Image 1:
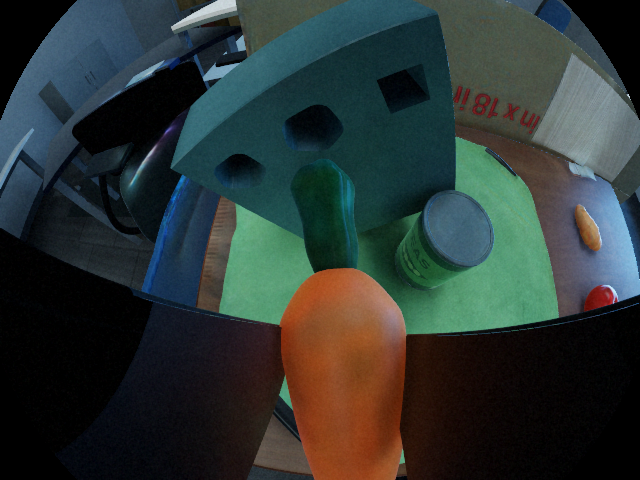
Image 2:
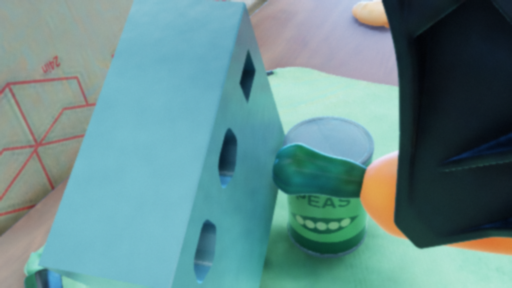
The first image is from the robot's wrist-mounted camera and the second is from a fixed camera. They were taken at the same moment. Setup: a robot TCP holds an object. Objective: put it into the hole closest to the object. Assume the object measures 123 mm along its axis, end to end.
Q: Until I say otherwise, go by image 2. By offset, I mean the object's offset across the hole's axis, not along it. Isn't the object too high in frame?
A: No
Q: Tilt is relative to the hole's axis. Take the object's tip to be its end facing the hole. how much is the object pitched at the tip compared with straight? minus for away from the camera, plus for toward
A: +2°
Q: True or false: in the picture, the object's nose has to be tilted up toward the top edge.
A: False
